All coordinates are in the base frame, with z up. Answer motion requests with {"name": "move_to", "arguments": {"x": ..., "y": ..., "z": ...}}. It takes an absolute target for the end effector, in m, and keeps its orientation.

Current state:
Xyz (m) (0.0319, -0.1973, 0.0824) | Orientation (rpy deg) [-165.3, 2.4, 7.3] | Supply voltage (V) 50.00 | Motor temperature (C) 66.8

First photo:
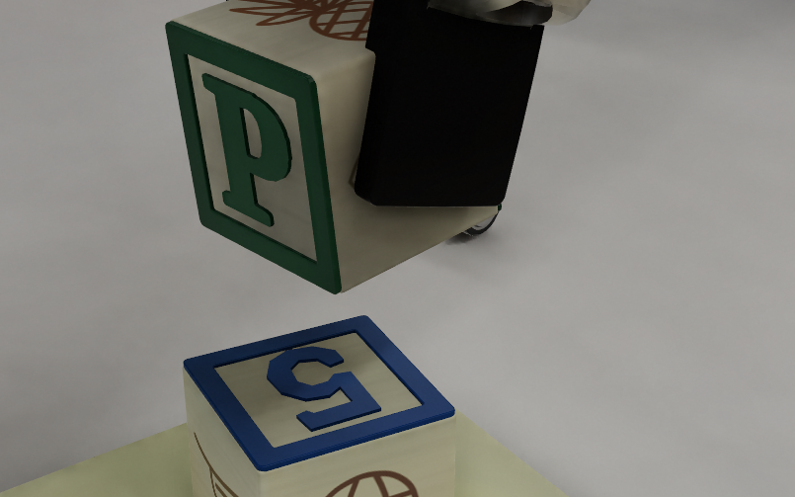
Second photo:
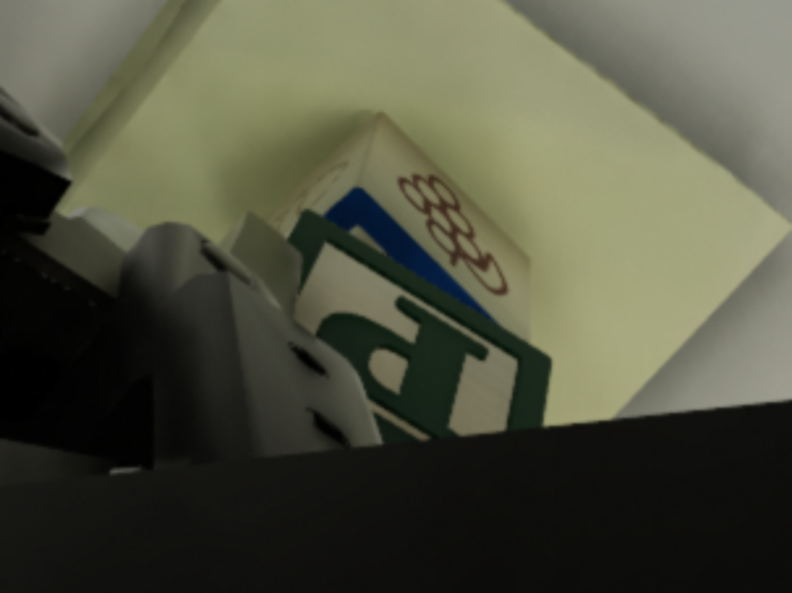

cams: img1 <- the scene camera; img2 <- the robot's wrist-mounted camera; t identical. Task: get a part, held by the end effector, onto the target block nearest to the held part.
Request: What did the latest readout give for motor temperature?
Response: 66.8 C

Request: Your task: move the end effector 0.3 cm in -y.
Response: {"name": "move_to", "arguments": {"x": 0.0319, "y": -0.2003, "z": 0.0824}}

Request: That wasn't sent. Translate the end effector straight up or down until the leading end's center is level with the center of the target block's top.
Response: {"name": "move_to", "arguments": {"x": 0.0319, "y": -0.1973, "z": 0.0593}}
